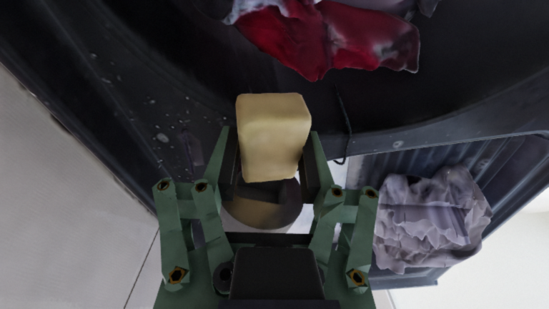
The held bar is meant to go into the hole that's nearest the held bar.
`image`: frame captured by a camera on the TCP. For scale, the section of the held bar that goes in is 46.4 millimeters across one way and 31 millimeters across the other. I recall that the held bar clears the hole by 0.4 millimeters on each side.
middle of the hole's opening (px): [262, 187]
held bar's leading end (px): [267, 168]
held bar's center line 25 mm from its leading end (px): [269, 151]
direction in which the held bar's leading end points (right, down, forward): [-0.09, 0.61, 0.79]
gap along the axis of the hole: 15.3 mm
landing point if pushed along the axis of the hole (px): [263, 179]
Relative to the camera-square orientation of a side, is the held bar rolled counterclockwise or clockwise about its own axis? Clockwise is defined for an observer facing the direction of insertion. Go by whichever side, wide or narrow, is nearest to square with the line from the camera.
counterclockwise
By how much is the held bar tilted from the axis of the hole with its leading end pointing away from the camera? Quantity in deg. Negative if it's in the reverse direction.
14
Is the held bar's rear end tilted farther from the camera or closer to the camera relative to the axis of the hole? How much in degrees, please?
14° closer
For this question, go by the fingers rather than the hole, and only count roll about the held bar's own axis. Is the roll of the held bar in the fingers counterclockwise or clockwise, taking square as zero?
counterclockwise
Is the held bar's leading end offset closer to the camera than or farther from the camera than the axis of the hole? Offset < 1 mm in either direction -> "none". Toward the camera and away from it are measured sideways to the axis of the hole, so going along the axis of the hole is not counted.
farther
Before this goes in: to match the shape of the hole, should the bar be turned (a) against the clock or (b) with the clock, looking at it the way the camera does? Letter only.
b
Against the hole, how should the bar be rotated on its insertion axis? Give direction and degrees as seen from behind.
Clockwise 11°
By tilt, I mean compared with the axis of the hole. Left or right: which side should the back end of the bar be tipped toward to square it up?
Right
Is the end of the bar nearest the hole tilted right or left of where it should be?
right
